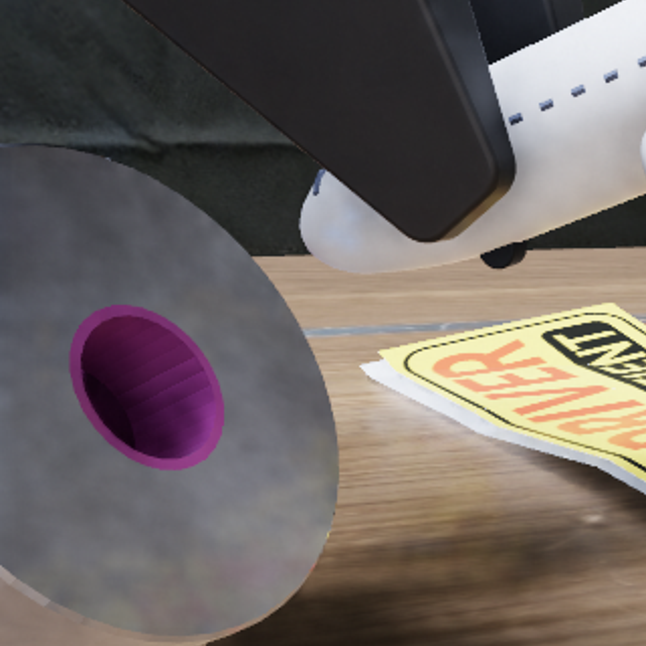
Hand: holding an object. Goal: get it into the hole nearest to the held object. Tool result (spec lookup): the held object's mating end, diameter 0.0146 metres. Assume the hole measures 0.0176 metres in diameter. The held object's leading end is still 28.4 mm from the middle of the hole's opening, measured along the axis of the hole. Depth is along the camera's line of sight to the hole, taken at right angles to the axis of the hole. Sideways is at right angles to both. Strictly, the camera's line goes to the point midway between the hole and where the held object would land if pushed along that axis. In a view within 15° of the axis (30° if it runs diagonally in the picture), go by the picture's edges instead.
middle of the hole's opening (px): (152, 387)
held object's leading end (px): (310, 240)
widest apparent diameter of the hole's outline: 159 px
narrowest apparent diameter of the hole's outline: 113 px
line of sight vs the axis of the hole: 45 degrees
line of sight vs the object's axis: 52 degrees
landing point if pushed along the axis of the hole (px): (133, 337)
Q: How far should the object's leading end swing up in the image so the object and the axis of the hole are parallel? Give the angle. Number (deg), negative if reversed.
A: -5
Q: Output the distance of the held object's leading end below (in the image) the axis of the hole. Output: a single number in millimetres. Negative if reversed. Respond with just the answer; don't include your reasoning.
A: -5.8
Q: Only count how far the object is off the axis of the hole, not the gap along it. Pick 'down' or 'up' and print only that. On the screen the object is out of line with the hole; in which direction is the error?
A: up
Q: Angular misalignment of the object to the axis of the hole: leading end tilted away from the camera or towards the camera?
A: away
